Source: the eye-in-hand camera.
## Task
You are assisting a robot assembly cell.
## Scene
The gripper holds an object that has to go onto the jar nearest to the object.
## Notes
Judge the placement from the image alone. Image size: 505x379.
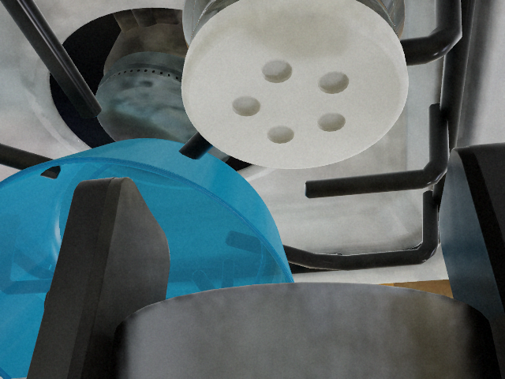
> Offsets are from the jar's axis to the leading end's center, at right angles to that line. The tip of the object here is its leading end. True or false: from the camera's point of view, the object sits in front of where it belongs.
True
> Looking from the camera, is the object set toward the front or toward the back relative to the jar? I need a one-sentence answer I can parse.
It is set toward the front.
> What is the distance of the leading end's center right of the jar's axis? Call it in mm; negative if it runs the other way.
-0.1
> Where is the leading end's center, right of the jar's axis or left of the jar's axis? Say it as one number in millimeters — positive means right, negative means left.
-0.1
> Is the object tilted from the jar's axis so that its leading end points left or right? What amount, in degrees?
1 degree left
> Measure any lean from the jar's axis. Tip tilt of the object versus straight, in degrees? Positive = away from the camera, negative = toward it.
-7°
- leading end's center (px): [297, 337]
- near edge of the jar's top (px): [291, 9]
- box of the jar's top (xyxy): [181, 10, 409, 172]
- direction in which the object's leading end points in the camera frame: [0.00, -0.88, 0.47]
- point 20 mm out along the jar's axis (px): [295, 200]
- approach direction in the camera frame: [0.03, -0.82, 0.57]
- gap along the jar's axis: 42.9 mm
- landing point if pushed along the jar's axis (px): [292, 86]
